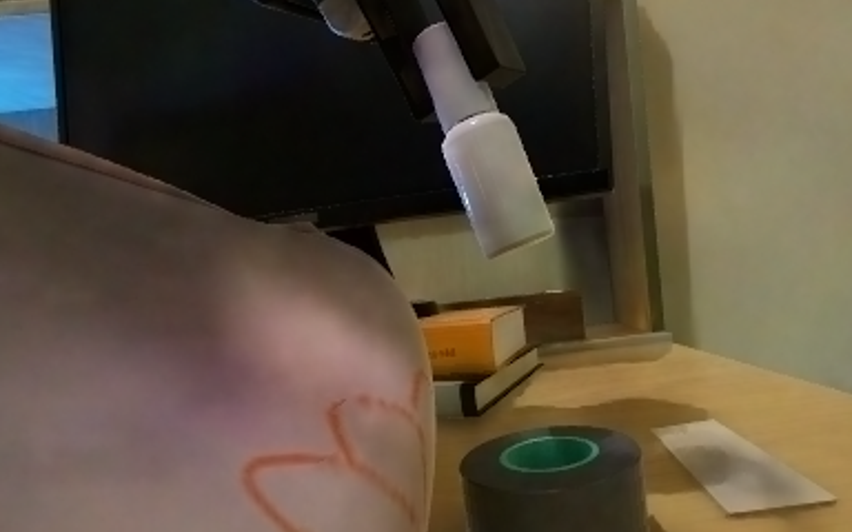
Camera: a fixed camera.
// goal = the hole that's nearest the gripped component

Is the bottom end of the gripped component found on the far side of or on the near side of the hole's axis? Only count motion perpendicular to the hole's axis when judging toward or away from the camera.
Near side
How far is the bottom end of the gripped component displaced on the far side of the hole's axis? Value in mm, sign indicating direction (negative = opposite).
-9.1
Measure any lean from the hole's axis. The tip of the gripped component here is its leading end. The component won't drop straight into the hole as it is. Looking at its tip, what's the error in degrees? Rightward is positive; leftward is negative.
+15°
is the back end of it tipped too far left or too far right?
left
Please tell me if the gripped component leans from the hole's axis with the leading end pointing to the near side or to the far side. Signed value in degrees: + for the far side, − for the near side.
+2
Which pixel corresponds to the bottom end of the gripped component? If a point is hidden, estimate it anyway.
(521, 247)
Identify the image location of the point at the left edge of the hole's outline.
(505, 457)
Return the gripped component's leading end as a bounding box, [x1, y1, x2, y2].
[487, 233, 556, 262]
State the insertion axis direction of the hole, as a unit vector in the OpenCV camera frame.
[0.11, 0.99, 0.09]
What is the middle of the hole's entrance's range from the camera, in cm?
14.6 cm
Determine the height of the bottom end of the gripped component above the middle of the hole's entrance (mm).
60.1 mm
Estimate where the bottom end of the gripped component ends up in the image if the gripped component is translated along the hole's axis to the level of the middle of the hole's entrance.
(545, 464)
